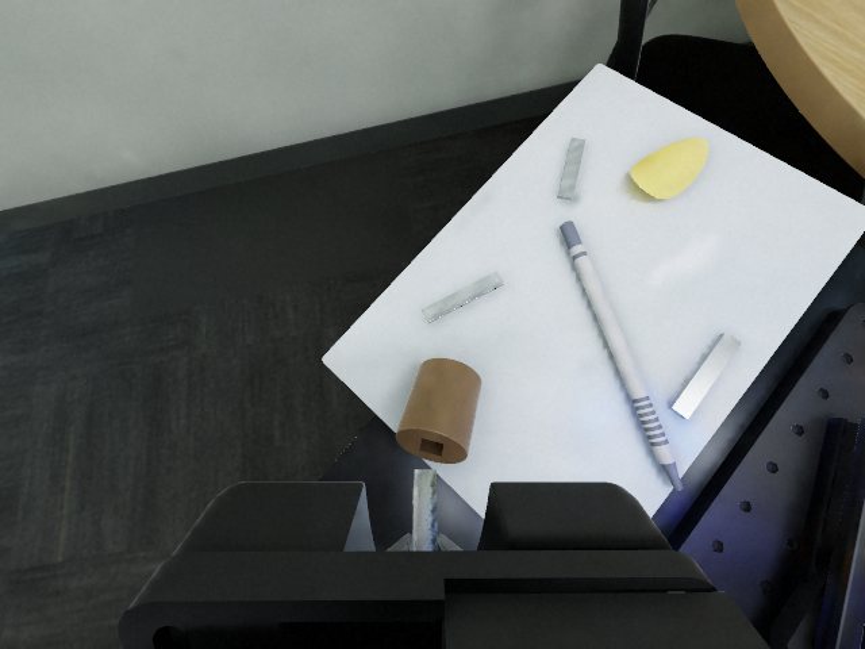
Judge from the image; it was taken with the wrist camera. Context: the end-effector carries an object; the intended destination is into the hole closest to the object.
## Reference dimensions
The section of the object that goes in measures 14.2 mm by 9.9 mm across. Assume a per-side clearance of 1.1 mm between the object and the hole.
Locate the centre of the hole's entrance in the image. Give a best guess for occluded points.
(430, 447)
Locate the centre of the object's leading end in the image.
(424, 475)
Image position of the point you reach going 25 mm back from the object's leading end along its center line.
(424, 535)
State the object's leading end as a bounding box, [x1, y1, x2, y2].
[413, 468, 436, 481]
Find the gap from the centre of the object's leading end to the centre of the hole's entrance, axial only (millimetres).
14.5 mm
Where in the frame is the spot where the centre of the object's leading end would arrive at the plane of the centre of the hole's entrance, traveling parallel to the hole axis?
(432, 445)
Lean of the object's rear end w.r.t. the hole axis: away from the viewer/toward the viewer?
toward
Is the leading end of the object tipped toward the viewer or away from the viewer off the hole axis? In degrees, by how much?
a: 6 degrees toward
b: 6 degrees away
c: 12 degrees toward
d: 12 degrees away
b
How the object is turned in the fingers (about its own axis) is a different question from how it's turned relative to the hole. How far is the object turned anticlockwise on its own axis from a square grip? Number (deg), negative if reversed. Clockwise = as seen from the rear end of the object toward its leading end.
-2
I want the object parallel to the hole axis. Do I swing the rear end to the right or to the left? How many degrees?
left, 15 degrees
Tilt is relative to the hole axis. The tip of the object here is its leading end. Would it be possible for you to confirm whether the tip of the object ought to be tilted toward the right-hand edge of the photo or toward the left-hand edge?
It ought to be tilted toward the right-hand edge.
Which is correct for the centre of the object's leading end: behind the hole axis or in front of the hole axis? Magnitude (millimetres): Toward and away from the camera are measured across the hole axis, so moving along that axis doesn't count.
in front, 2.6 mm
